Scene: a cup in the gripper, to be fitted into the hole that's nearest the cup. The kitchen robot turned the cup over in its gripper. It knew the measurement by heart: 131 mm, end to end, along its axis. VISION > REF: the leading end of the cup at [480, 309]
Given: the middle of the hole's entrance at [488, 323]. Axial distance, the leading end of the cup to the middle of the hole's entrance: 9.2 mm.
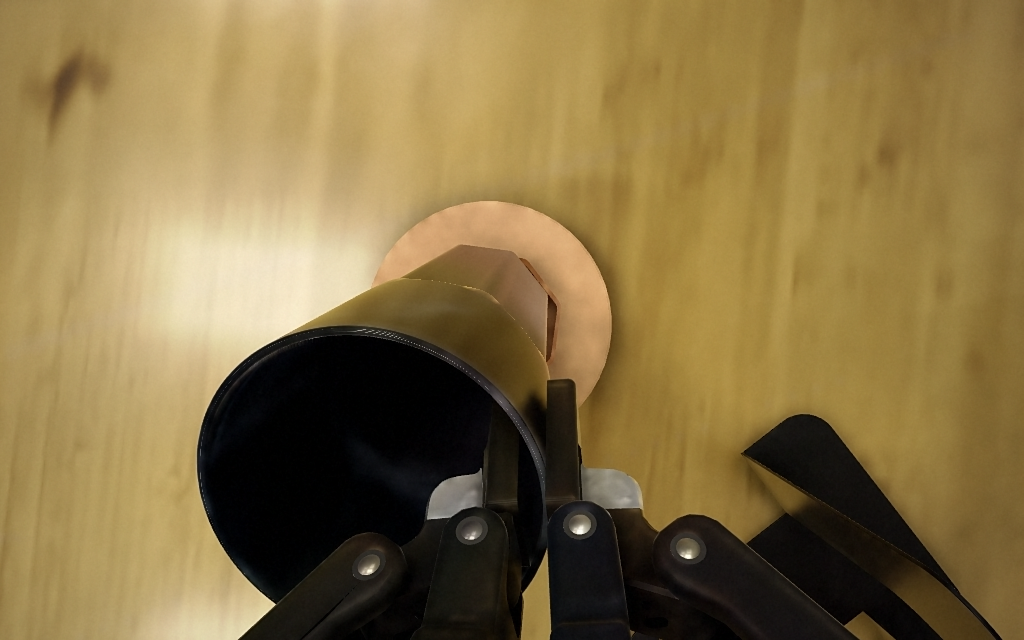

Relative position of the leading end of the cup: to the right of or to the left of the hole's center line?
Left
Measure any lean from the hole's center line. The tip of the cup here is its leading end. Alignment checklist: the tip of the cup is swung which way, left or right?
right
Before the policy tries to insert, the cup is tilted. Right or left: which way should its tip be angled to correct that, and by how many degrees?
Left, 8.0 degrees
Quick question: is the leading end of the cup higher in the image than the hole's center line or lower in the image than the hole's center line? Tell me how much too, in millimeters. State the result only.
Higher, 5.5 mm
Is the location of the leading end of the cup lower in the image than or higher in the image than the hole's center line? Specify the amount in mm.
Higher, 5.5 mm
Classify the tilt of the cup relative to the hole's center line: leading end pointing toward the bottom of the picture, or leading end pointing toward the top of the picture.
Up
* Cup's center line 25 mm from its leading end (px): [467, 331]
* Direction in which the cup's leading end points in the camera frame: [0.14, -0.32, 0.94]
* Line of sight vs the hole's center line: 2.1°
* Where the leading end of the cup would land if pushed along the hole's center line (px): [482, 310]
